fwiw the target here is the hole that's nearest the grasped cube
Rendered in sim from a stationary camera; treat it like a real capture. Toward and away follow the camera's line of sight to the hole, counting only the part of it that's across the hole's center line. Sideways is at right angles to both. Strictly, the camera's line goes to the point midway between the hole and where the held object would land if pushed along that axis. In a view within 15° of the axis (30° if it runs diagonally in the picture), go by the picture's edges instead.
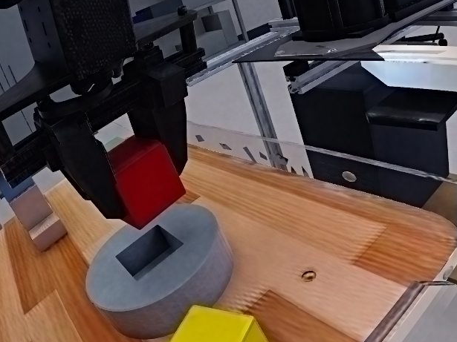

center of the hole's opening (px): [147, 250]
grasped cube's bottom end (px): [149, 205]
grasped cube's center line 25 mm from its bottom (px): [125, 160]
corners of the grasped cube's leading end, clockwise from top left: [113, 216], [156, 183], [187, 193], [140, 231]
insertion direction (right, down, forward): [0.23, 0.80, 0.56]
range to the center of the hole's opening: 21.1 cm
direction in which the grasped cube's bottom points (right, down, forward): [0.23, 0.80, 0.55]
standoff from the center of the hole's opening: 27.0 mm
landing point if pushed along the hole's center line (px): [173, 247]
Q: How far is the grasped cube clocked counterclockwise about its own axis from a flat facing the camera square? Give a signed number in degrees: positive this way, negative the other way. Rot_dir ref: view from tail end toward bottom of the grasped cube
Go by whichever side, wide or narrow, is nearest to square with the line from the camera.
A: 18
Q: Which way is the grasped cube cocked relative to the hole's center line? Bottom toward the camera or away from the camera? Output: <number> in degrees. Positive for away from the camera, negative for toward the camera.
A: -1
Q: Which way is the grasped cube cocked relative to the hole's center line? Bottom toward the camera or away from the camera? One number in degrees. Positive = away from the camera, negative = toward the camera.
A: -1
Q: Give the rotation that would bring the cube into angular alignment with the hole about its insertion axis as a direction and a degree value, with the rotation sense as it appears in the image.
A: clockwise 6 deg
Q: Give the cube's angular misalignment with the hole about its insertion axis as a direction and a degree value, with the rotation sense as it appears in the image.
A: anticlockwise 6 deg
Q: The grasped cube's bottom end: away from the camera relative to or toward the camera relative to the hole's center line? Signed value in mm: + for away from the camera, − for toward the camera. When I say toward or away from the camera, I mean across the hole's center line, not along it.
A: -11.0
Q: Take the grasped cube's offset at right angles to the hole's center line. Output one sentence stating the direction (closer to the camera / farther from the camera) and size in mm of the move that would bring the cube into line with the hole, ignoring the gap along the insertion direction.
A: Move it 11.0 mm farther from the camera.
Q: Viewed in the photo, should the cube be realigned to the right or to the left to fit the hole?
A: Left
